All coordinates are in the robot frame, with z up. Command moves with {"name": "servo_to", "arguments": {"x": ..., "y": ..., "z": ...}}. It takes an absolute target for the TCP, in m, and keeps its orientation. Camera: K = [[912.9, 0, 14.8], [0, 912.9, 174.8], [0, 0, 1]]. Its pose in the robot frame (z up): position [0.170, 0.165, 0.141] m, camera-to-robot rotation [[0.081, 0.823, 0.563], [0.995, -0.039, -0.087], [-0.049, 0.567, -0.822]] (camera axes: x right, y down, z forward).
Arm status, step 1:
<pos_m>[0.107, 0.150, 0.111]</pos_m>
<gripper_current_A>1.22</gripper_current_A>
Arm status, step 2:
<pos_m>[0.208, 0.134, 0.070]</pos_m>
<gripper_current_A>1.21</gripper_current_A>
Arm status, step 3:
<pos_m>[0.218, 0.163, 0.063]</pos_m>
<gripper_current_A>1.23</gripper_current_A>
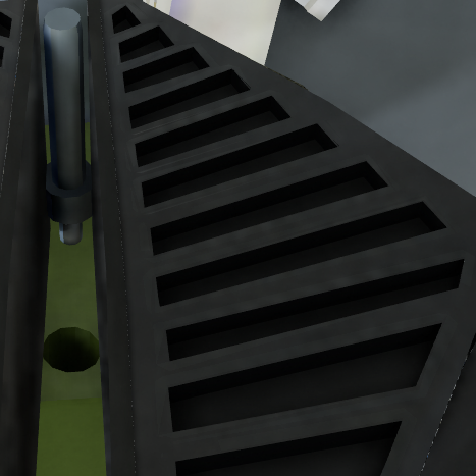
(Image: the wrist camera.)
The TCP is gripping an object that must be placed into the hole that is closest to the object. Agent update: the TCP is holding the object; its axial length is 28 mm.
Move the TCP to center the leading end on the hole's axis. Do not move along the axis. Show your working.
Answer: Now at [0.218, 0.163, 0.063]
Move by [0.000, 0.000, -0.006]
x: 0.218 + 0.000 = 0.218
y: 0.163 + 0.000 = 0.163
z: 0.063 - 0.006 = 0.057
=> {"name": "servo_to", "arguments": {"x": 0.218, "y": 0.163, "z": 0.057}}
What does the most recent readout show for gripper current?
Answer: 1.23 A
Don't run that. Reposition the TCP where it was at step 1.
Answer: {"name": "servo_to", "arguments": {"x": 0.107, "y": 0.150, "z": 0.111}}
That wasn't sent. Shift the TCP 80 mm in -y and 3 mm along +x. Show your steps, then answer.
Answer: Now at [0.218, 0.163, 0.063]
Move by [0.003, -0.080, 0.000]
x: 0.218 + 0.003 = 0.221
y: 0.163 - 0.080 = 0.083
z: 0.063 + 0.000 = 0.063
=> {"name": "servo_to", "arguments": {"x": 0.221, "y": 0.083, "z": 0.063}}
